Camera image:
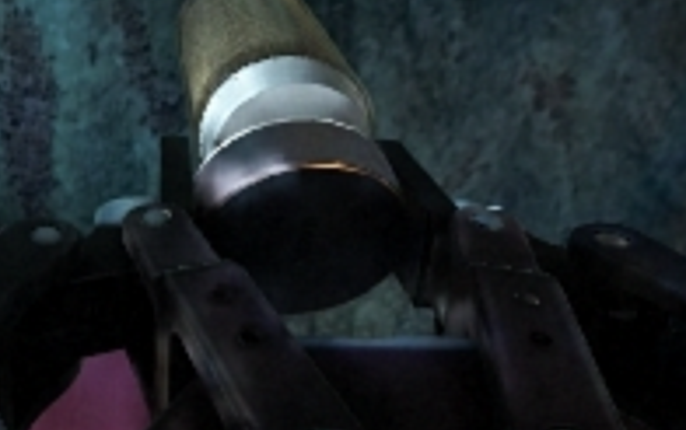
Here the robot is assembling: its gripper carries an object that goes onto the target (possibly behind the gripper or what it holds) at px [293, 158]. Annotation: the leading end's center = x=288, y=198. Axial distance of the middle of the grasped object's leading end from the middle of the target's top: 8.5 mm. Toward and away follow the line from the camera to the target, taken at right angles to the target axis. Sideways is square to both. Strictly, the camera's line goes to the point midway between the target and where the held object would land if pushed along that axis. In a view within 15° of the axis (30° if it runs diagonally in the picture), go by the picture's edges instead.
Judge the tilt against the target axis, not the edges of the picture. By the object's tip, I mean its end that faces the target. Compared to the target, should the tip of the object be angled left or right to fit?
Left.
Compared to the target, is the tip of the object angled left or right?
Right.
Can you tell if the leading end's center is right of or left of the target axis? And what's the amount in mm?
4 mm left
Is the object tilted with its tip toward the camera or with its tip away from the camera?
It's tilted 9° with its tip toward the camera.
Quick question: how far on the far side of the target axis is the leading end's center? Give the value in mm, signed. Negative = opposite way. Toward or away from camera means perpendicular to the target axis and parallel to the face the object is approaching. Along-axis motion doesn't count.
4
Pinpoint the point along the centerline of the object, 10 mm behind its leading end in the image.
x=298, y=232
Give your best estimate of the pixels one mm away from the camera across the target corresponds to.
3.8
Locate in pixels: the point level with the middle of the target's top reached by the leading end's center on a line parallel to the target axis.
x=281, y=176
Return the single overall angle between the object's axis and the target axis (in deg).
10
